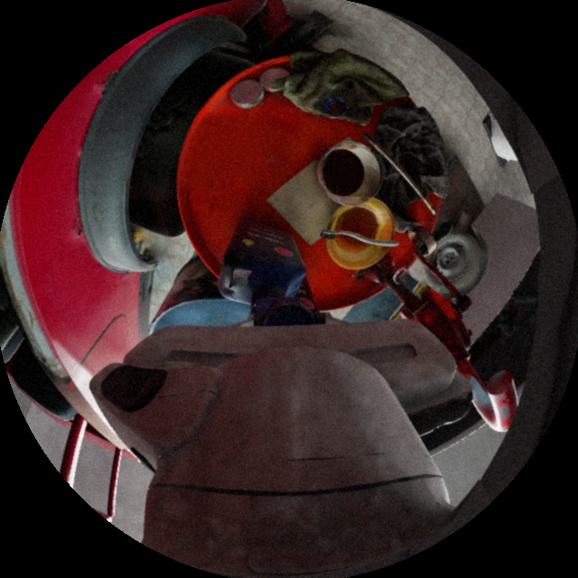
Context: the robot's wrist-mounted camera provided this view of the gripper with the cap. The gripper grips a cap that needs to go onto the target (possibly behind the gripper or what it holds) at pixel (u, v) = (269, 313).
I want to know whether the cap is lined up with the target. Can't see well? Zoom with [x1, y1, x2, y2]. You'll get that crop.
[240, 210, 390, 360]
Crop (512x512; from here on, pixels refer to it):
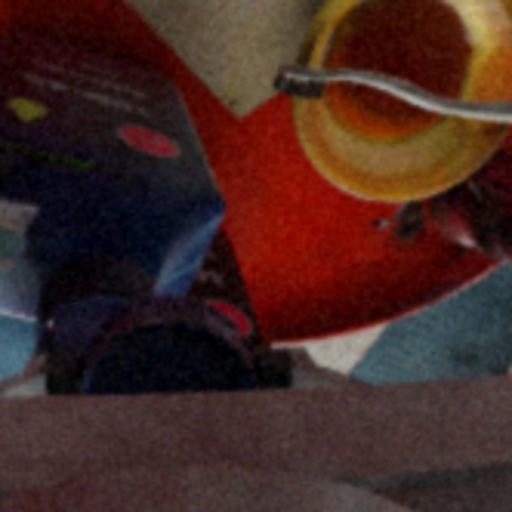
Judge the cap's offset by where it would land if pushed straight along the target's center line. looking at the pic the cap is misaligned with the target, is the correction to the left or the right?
to the left
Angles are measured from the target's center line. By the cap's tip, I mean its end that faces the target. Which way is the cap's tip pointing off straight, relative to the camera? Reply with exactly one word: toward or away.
away
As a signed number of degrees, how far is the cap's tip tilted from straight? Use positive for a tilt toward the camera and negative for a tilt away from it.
-25°
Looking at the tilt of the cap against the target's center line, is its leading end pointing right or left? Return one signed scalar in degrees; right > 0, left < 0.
+4
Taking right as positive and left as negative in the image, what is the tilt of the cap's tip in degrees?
4°
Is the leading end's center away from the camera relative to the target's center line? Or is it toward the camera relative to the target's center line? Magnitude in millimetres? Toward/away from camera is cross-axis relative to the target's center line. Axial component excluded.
6 mm toward
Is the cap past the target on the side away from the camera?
No
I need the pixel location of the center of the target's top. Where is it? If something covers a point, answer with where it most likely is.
(101, 351)
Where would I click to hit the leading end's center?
(168, 377)
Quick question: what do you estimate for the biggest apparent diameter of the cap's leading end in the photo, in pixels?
170
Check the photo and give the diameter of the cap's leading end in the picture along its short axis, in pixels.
160
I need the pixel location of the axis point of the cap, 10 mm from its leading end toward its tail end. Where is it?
(169, 389)
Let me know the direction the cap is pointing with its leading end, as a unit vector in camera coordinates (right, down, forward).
[-0.01, -0.16, 0.99]
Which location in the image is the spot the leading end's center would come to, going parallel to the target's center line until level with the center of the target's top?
(160, 329)
